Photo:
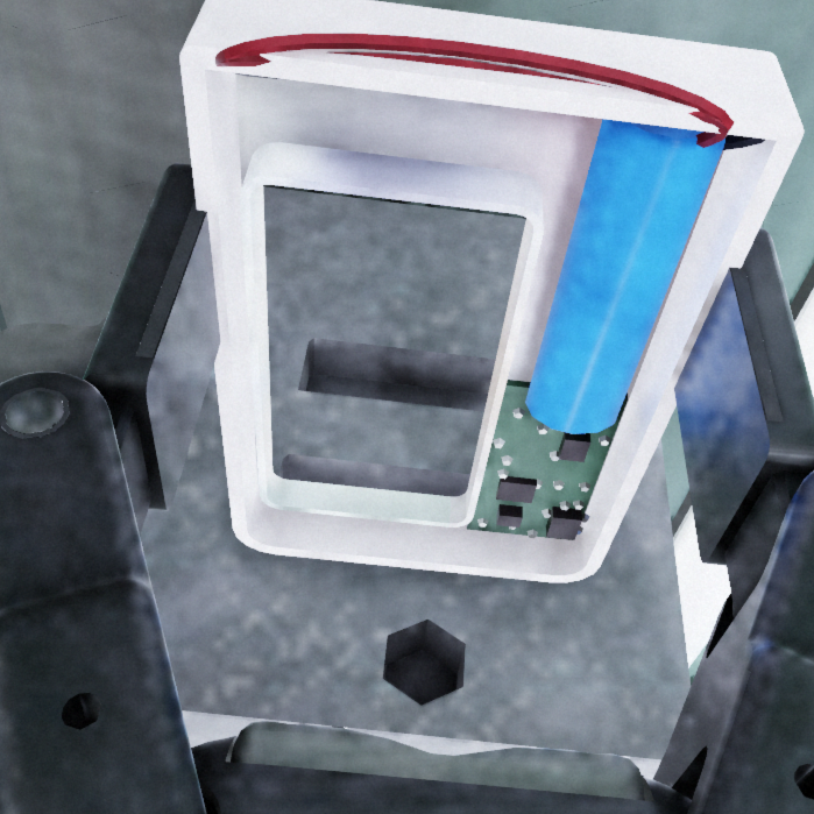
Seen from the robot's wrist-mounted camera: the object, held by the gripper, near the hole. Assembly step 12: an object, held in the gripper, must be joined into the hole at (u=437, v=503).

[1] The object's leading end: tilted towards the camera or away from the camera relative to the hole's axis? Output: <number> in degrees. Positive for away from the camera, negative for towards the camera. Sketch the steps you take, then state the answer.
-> If it were straight, the object would be seen about 32° from end-on
It's seen about 33° from end-on
Its rear end leans 33 - 32 = 1° away from the camera, so its leading end points towards the camera
So: -1
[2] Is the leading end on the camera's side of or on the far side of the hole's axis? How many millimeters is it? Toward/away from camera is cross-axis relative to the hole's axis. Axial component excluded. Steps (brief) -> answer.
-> Leading end at (416, 542), hole at (437, 503)
Gap along the axis ≈ 21.8 mm
Pushed straight in, it lands at (407, 602)
Its miss has a component of 102.4 px towards the camera
Scale that way ≈ 4.23 px/mm
Offset = 102.4 / 4.23 = 24.2 mm
So: Camera's side, 24.2 mm
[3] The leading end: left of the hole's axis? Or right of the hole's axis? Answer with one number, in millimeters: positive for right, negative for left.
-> -2.7
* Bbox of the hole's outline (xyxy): [269, 453, 597, 556]
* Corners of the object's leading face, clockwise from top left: (263, 500), (571, 532), (574, 585), (252, 552)
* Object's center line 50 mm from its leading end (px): (448, 347)
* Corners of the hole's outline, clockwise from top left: (283, 453), (593, 488), (597, 556), (269, 519)
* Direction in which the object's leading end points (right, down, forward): [-0.11, 0.68, 0.73]
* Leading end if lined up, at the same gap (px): (448, 440)
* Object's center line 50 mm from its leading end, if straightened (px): (446, 350)
